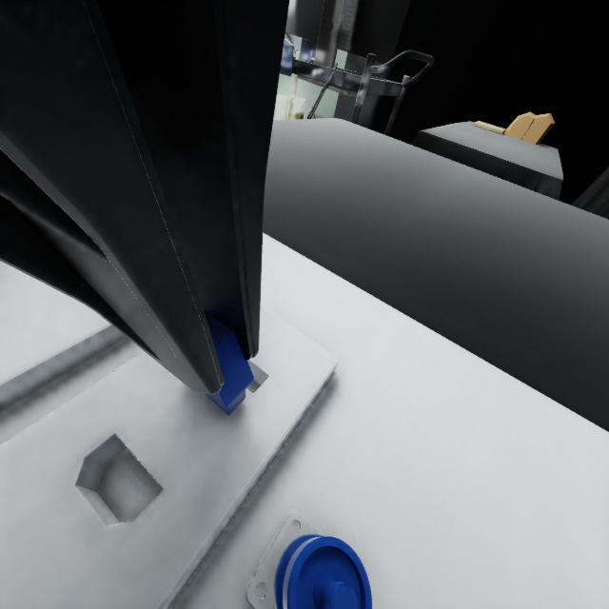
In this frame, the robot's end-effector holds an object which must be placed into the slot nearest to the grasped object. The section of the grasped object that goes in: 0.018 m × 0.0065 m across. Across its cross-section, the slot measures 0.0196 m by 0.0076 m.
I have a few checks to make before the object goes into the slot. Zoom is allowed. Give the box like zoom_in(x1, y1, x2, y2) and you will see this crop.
zoom_in(90, 300, 290, 500)
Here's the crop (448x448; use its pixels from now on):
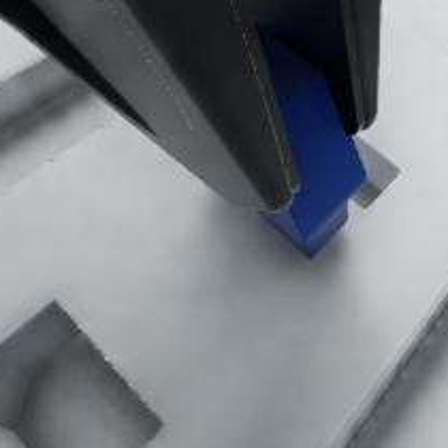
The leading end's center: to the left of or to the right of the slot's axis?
Left
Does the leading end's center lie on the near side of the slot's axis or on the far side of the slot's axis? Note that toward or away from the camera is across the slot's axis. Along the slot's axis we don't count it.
Near side
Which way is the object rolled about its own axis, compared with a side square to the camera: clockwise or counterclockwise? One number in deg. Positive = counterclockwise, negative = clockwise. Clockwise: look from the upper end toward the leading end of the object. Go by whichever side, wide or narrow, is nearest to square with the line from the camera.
32.0
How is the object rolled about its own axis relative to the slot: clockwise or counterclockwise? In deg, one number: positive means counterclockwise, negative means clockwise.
-0.2
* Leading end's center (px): (279, 194)
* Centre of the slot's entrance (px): (332, 148)
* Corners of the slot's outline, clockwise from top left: (262, 125), (303, 92), (402, 170), (365, 211)
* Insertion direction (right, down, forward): [-0.19, 0.68, 0.71]
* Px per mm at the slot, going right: 7.4
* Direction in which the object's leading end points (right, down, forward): [-0.17, 0.69, 0.71]
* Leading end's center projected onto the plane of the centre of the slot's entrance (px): (279, 200)
